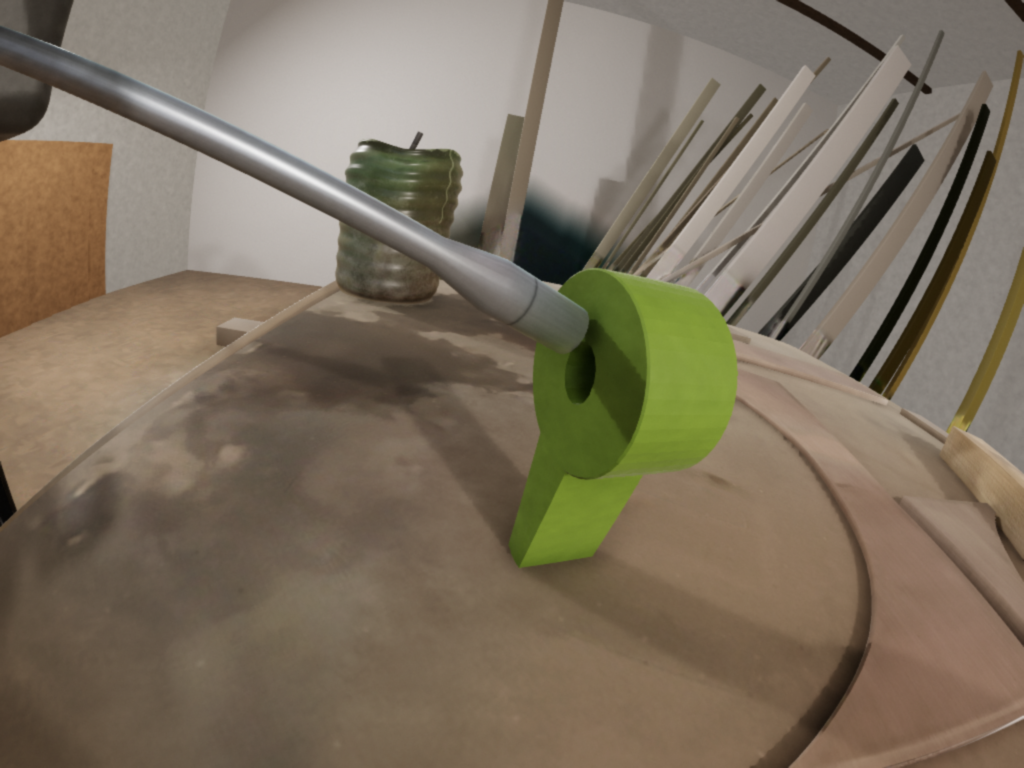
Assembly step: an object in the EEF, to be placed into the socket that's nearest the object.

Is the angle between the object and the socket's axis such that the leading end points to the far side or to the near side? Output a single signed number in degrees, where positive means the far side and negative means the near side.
+12
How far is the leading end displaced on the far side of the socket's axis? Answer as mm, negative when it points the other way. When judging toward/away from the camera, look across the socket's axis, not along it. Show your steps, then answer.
Leading end at [571, 331], socket at [579, 373]
Gap along the axis ≈ 5.0 mm
Pushed straight in, it lands at [585, 332]
Its miss has a component of 3.0 px to the near side
Scale that way ≈ 1.79 px/mm
Offset = 3.0 / 1.79 = 1.7 mm
=> -1.7
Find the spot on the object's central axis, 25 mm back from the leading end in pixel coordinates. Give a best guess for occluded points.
[506, 295]
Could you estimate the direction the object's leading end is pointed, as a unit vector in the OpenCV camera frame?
[0.75, 0.31, 0.58]
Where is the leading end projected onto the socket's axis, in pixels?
[565, 372]
